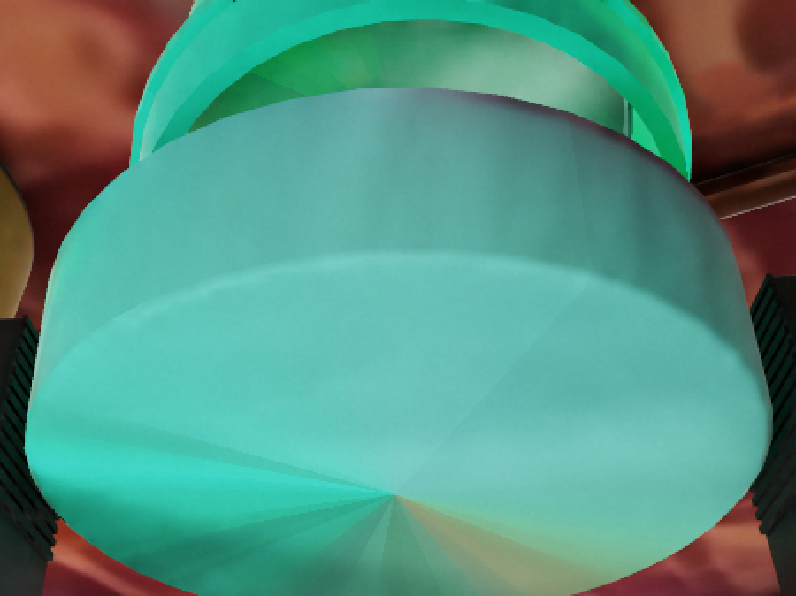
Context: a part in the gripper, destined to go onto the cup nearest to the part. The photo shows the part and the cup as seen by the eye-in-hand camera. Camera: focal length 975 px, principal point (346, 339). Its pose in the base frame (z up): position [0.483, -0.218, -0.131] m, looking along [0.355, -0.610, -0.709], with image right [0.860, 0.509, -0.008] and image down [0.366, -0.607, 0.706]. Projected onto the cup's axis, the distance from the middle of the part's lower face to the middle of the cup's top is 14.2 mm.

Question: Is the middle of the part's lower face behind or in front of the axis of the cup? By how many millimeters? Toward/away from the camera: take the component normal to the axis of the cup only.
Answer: Behind, 0.4 mm
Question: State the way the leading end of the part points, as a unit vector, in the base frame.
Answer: [-0.09, 0.13, -0.99]
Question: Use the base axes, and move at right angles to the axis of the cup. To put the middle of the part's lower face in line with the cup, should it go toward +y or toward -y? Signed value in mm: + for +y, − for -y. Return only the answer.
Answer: 1.8
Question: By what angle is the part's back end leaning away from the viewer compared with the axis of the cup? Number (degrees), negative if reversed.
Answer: 9
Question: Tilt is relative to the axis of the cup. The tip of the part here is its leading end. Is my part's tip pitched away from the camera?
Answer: No.
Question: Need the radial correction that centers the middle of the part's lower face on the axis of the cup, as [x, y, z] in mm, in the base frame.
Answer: [1.9, 1.8, 0.0]
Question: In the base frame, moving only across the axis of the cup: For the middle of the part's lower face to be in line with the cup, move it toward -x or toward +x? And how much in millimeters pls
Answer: +x, 1.9 mm
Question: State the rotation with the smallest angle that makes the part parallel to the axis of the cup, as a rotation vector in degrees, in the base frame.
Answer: [-7, -5, 0]
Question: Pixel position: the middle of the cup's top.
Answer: (410, 257)
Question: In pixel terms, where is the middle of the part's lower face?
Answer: (389, 354)
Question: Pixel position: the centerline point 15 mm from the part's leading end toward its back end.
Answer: (394, 489)
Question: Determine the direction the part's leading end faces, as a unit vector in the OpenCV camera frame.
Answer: [0.00, -0.80, 0.59]
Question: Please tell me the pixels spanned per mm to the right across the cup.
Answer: 9.2
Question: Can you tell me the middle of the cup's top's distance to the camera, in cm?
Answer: 10.7 cm
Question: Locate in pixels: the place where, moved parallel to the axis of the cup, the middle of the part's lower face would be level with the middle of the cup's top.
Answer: (386, 261)
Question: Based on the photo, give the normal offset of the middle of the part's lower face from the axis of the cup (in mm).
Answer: 2.7 mm
